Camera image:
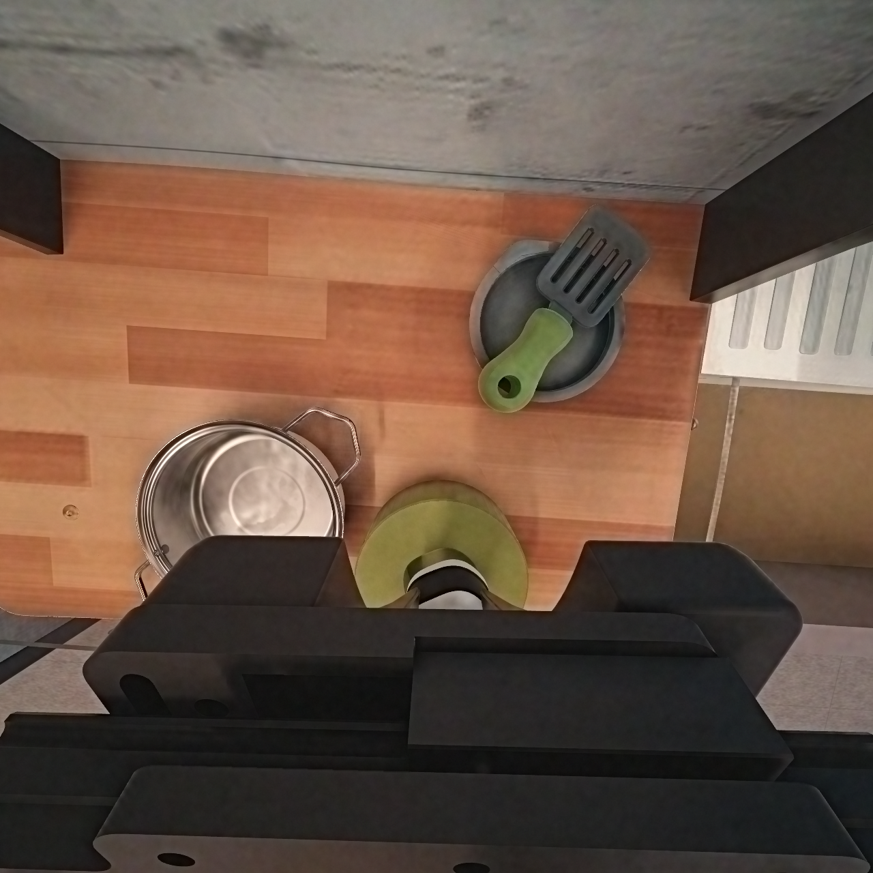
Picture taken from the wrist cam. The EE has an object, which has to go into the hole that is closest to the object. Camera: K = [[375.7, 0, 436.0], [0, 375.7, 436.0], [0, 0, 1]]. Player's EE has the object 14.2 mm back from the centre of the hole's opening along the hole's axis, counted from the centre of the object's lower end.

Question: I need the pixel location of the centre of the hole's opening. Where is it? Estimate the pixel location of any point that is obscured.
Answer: (441, 583)
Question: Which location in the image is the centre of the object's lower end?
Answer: (447, 595)
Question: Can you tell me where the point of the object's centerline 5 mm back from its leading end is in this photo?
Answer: (447, 601)
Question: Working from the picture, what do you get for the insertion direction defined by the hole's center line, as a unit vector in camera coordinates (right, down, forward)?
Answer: [0.00, -0.14, 0.99]
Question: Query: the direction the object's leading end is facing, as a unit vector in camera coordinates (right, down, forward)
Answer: [0.00, -0.13, 0.99]
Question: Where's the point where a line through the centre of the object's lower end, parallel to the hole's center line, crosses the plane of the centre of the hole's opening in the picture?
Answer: (446, 578)
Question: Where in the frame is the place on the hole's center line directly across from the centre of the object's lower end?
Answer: (441, 601)
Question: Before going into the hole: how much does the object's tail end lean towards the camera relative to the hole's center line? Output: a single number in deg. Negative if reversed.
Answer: 0
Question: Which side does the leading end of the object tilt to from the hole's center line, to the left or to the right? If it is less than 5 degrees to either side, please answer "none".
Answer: none
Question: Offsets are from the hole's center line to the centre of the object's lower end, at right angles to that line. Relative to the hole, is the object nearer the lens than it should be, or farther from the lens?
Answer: Nearer
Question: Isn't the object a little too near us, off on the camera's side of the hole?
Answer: Yes
